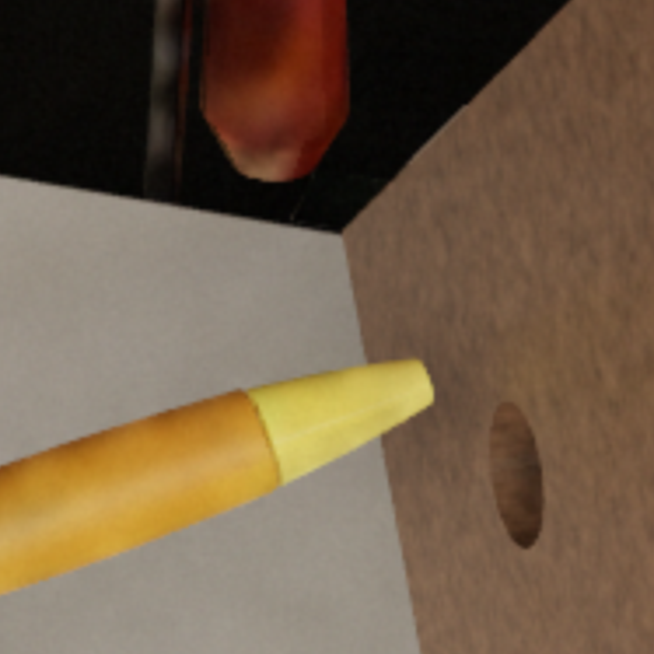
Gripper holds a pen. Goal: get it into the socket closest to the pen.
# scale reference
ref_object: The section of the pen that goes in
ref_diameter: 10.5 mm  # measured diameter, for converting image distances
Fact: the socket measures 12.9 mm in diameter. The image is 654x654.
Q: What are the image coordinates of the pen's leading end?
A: x=426, y=379
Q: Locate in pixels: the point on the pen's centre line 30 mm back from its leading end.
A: x=104, y=494
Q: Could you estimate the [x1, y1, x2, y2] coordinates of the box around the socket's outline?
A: [489, 401, 543, 548]
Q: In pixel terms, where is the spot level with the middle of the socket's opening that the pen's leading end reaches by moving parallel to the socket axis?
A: x=479, y=372
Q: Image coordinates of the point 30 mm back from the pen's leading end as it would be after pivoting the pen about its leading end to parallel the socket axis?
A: x=93, y=423
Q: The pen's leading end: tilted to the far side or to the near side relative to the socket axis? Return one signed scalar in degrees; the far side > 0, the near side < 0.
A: -8
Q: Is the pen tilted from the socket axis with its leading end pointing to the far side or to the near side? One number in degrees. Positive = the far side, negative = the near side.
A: -8
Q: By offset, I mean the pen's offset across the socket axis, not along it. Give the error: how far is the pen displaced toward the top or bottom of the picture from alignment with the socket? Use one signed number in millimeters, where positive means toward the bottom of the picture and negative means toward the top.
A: -9.3 mm
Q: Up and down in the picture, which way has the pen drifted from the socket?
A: Up
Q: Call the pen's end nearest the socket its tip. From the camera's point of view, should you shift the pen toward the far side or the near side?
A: The near side
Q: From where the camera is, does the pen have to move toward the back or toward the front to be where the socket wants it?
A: front
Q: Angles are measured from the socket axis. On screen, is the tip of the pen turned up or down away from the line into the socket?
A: up
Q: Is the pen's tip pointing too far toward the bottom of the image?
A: No
